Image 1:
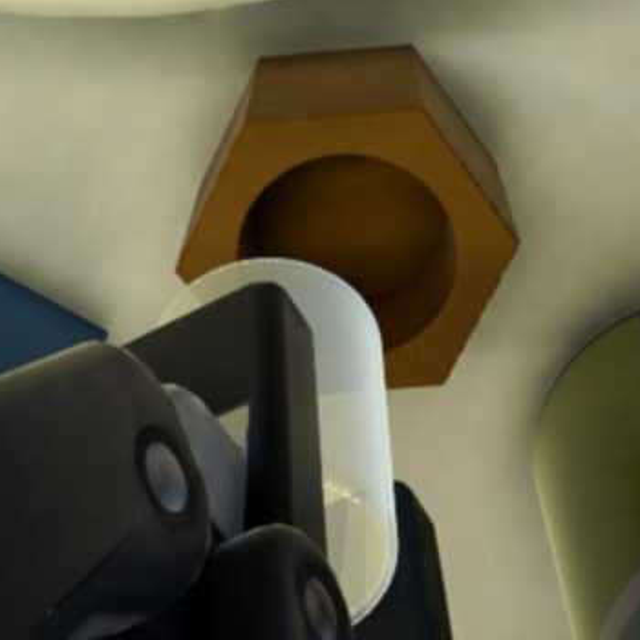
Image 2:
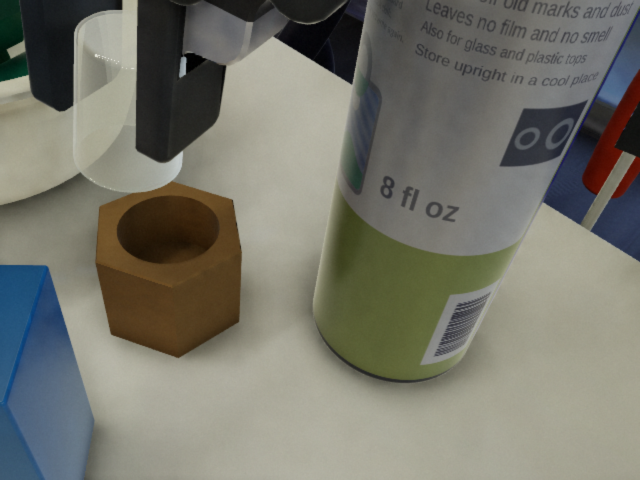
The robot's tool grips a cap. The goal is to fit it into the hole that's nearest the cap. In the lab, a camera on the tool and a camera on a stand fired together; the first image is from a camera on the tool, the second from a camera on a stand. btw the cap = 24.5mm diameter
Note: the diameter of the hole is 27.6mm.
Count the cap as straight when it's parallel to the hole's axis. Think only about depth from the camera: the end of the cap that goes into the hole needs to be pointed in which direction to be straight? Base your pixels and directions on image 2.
Toward the camera
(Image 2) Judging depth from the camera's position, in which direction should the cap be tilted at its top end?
Away from the camera's position
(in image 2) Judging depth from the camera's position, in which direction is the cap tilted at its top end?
Toward the camera's position
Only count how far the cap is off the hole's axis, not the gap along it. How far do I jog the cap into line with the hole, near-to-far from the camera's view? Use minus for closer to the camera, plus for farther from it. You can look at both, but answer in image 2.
+3.1 mm
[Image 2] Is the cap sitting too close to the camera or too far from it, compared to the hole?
Too close
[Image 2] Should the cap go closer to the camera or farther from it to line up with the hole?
Farther
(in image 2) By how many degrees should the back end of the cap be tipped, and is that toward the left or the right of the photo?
7°, toward the left.
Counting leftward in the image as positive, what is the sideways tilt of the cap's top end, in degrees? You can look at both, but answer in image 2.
-7°
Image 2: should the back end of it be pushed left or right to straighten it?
left
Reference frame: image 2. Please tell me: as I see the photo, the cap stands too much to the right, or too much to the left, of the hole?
Too much to the left
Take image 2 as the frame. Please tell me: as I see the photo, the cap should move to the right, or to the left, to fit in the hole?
To the right
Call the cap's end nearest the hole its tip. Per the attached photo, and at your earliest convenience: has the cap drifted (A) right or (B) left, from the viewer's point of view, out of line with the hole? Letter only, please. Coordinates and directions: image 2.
B
